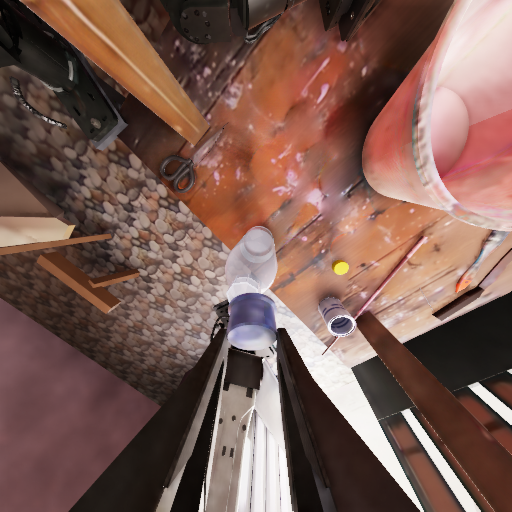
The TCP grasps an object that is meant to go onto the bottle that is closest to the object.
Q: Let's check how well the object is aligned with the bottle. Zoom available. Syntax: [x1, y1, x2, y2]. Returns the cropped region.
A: [200, 240, 300, 340]
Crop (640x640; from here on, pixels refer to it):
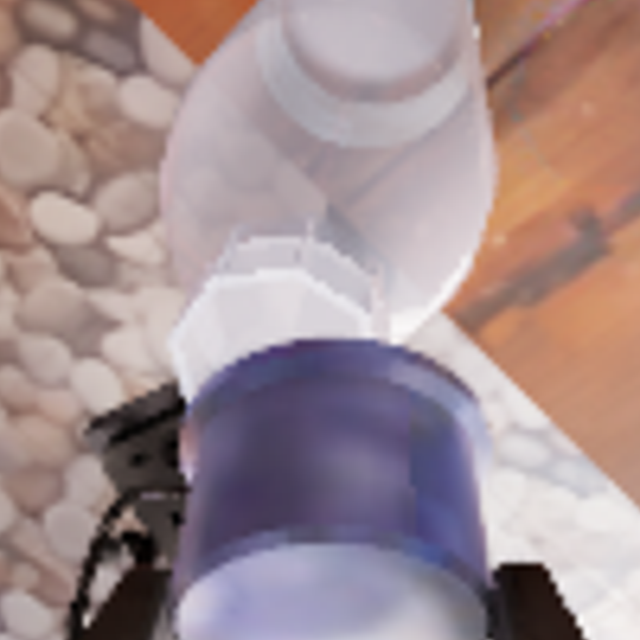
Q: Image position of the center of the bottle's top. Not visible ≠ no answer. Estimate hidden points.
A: [276, 363]
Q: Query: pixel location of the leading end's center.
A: [336, 442]
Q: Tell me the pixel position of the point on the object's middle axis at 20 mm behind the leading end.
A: [332, 632]
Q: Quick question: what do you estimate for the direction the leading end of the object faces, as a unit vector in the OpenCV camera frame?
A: [0.00, -0.56, 0.83]
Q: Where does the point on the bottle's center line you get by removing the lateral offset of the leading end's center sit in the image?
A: [252, 448]
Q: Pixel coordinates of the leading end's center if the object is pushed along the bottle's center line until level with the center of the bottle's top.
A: [349, 357]
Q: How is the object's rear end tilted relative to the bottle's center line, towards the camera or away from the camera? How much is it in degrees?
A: away, 14.8 degrees
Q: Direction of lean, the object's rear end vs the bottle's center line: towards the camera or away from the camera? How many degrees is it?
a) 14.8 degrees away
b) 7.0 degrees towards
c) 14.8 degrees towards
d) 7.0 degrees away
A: a
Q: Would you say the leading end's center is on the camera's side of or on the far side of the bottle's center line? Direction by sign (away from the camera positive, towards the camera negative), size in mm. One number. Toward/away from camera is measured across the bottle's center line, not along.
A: -3
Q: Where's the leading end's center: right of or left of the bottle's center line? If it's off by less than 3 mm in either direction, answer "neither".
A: right
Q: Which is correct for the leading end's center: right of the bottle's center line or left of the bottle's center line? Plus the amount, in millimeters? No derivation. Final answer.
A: right, 9 mm
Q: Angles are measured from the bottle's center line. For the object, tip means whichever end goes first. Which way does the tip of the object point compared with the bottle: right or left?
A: Left
